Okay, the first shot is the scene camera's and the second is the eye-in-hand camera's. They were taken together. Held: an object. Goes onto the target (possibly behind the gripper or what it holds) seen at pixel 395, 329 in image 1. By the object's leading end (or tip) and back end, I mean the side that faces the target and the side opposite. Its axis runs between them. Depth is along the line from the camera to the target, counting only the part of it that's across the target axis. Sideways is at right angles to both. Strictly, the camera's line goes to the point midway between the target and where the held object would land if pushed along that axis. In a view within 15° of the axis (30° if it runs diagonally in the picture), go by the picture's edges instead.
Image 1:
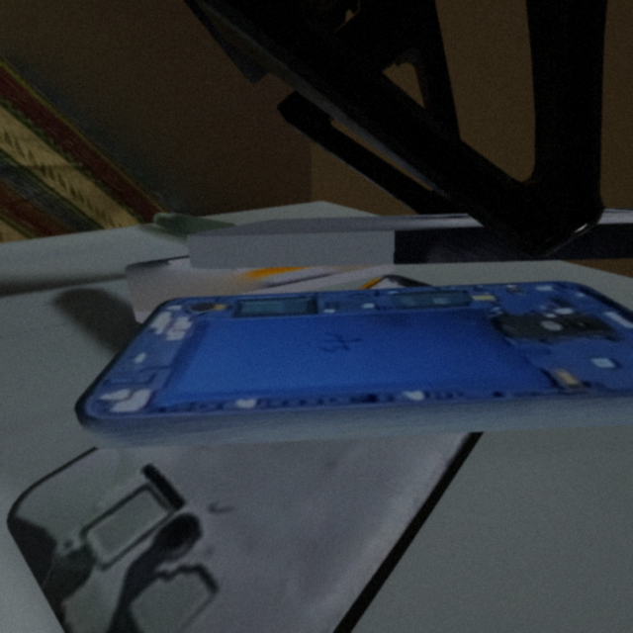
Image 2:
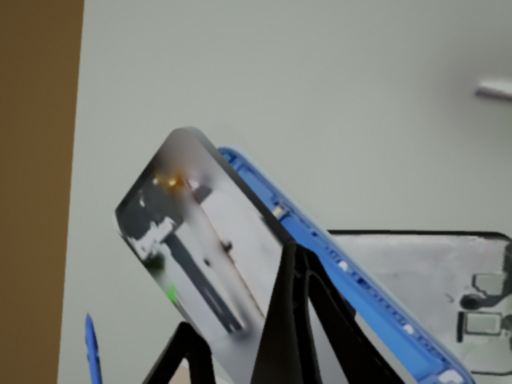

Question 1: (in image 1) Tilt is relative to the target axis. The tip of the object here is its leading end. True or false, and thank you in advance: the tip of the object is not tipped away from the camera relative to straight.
True
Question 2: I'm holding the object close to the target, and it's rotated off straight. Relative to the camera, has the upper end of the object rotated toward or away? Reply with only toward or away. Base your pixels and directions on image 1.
away
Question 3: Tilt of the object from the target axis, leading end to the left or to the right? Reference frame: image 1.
right
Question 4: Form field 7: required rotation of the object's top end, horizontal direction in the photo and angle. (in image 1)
Right, 4°
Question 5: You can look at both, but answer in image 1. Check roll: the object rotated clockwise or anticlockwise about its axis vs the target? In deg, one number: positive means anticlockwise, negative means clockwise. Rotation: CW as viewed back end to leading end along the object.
-6
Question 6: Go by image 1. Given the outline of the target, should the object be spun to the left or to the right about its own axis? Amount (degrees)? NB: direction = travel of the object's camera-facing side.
right, 6 deg
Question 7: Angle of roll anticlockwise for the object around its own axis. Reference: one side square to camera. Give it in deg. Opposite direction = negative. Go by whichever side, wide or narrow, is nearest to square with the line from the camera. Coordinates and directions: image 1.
18
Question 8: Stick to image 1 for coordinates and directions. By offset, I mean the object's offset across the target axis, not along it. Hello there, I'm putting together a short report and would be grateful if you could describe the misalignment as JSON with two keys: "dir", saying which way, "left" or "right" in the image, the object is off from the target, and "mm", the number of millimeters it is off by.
{"dir": "right", "mm": 20}
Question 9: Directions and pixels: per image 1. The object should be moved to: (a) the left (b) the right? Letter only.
a
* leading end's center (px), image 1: (473, 242)
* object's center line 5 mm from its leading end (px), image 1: (475, 224)
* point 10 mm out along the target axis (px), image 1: (397, 302)
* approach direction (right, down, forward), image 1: [0.02, 0.90, 0.43]
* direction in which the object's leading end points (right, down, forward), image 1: [0.04, 0.96, 0.28]
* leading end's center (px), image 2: (249, 296)
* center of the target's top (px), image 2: (292, 302)
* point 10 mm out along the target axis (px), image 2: (287, 311)
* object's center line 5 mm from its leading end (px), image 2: (244, 302)
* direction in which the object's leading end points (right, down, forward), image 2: [0.42, -0.28, 0.87]
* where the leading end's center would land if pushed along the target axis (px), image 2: (268, 270)
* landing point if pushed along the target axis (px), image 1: (459, 331)
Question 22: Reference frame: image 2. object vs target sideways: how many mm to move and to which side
19 mm, right
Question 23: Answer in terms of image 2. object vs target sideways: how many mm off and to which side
19 mm, left
